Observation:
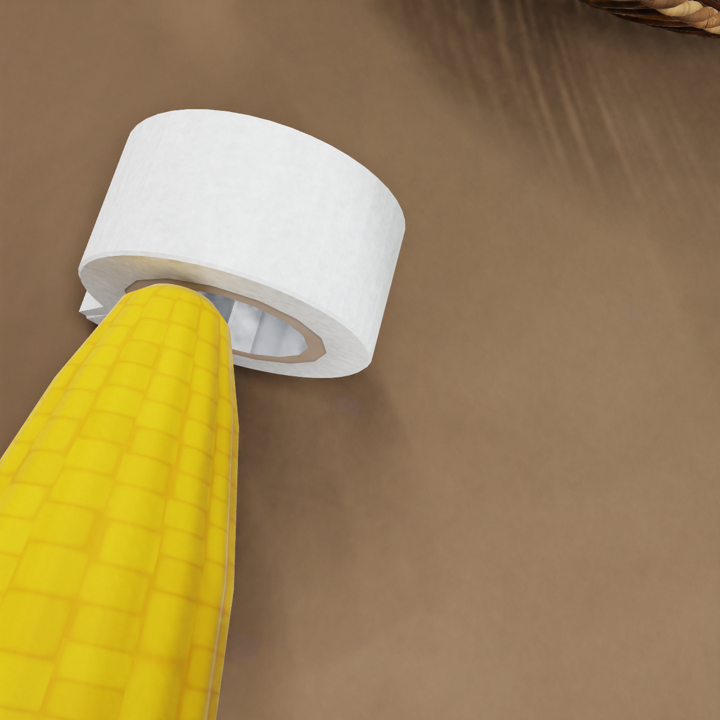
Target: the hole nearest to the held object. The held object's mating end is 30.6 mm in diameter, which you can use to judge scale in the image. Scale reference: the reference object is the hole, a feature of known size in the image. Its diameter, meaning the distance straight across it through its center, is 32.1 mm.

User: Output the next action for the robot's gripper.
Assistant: Swing the held object's tail end 7 degrees away from the camera, pivoting on its leading end. Shift the held object 9 mm right and 15 mm away from the camera. Then slide it straight in.
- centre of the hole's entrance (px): (226, 324)
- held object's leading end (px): (181, 298)
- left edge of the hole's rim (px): (144, 298)
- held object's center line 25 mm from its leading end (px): (139, 434)
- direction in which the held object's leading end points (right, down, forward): [0.19, -0.90, 0.39]
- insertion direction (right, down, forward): [0.24, -0.93, 0.29]
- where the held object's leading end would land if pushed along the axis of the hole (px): (186, 284)
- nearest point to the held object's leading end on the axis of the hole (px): (222, 337)
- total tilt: 7 degrees
